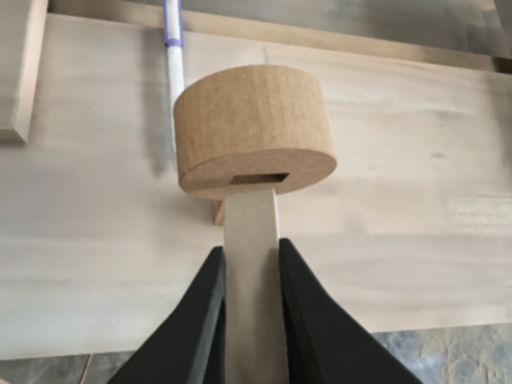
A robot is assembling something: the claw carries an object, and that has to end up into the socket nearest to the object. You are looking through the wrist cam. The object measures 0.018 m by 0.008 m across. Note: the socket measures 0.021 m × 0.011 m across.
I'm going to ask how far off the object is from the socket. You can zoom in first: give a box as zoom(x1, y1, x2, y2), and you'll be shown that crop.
zoom(120, 80, 380, 340)
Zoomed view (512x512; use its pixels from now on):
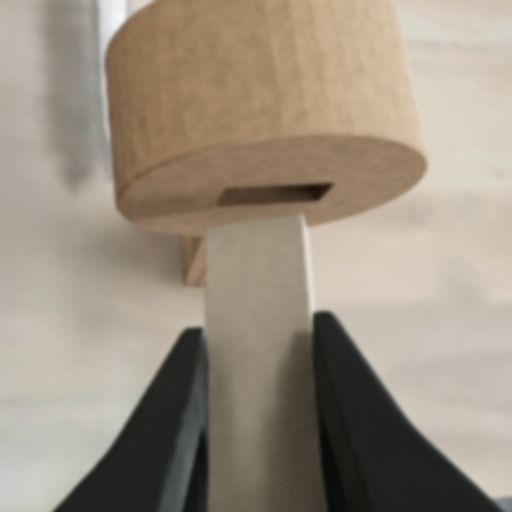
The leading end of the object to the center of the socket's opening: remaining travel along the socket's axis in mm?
6 mm
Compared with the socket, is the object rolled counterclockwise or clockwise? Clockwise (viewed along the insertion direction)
counterclockwise
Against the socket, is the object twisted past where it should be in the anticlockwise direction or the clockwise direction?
anticlockwise
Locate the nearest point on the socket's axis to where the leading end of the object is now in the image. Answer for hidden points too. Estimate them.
(278, 227)
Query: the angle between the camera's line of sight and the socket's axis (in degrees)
73
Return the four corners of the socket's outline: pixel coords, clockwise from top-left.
(224, 188), (335, 182), (317, 201), (214, 207)
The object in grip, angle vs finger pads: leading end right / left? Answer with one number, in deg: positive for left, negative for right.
0
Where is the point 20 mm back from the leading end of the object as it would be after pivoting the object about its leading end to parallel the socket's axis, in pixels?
(271, 338)
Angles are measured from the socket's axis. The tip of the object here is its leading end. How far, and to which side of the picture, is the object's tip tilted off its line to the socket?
4° to the right
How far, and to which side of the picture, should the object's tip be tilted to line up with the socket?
4° to the left
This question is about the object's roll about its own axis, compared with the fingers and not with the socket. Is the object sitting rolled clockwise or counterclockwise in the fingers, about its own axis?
counterclockwise
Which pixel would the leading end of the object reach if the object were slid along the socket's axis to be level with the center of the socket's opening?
(253, 197)
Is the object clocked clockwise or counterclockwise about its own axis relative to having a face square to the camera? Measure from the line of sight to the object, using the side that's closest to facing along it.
counterclockwise
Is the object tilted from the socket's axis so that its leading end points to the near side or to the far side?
far side
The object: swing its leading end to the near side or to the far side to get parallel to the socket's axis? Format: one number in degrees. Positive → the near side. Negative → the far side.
+16
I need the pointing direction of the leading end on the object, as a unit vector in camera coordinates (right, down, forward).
[-0.05, -0.85, 0.52]
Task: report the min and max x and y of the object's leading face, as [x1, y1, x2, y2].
[204, 212, 308, 246]
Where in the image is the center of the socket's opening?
(273, 195)
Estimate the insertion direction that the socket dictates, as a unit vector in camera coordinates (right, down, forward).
[-0.13, -0.96, 0.26]
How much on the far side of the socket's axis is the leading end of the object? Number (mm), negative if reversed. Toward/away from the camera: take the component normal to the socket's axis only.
0
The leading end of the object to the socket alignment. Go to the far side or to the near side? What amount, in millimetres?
0 mm
